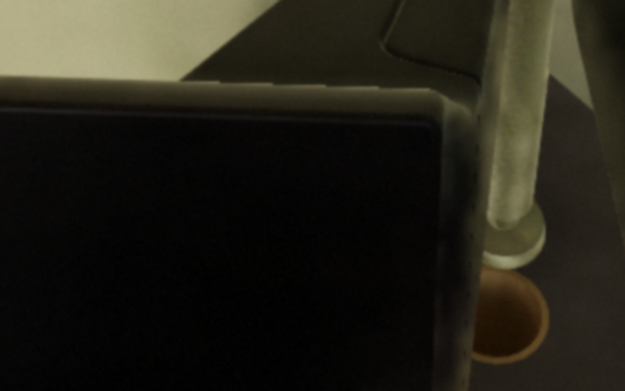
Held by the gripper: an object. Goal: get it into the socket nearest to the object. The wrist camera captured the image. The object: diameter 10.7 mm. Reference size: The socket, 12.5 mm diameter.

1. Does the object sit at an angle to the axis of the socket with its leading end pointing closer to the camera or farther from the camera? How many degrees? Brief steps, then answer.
If it were straight, the object would be seen about 39° from end-on
It's seen about 34° from end-on
Its back end leans 39 - 34 = 5° closer to the camera, so its leading end points farther from the camera
=> Farther, 5°

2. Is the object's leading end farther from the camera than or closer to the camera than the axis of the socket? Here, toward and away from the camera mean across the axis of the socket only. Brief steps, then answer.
Leading end at (500, 238), socket at (493, 312)
Gap along the axis ≈ 12.5 mm
Pushed straight in, it lands at (495, 302)
Its miss has a component of 10.2 px farther from the camera
Scale that way ≈ 6.74 px/mm
Offset = 10.2 / 6.74 = 1.5 mm
=> Farther
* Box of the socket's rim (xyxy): [444, 270, 542, 357]
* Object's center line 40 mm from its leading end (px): (523, 10)
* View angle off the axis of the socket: 36°
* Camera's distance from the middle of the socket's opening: 16.0 cm
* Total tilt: 5°
